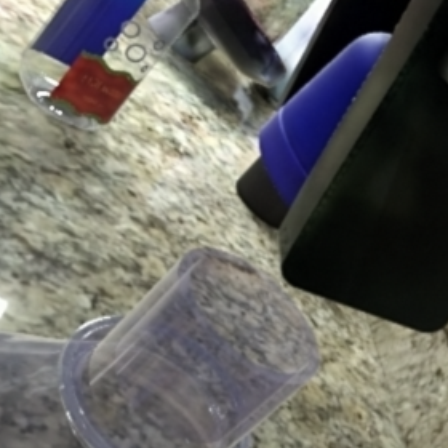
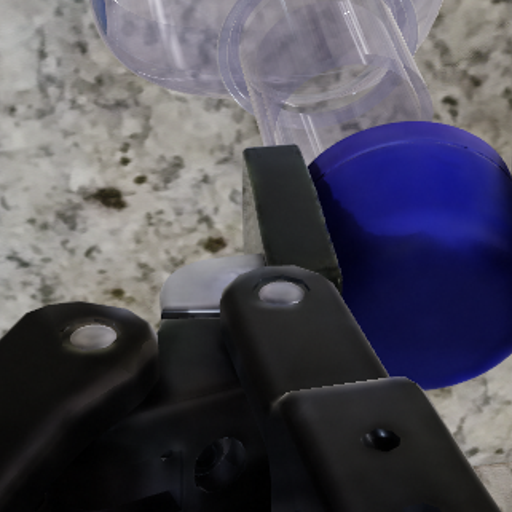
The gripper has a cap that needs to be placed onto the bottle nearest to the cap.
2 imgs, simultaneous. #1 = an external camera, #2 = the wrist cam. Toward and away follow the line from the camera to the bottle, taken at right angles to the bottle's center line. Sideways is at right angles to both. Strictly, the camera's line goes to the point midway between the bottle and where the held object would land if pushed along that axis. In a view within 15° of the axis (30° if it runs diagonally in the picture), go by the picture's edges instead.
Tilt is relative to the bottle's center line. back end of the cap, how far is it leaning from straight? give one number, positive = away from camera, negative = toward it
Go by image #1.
-3°
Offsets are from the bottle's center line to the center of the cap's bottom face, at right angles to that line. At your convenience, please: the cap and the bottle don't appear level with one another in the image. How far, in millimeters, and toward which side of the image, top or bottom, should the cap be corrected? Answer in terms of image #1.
Toward the bottom, 1 mm
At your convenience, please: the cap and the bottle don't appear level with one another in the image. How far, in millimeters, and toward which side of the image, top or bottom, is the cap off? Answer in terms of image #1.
Toward the top, 1 mm
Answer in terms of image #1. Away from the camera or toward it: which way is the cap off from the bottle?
away
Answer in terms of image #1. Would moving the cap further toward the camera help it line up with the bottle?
Yes
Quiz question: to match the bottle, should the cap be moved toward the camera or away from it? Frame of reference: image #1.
Toward it
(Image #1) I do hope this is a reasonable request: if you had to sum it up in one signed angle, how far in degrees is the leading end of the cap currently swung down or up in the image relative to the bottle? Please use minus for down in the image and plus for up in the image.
+3°
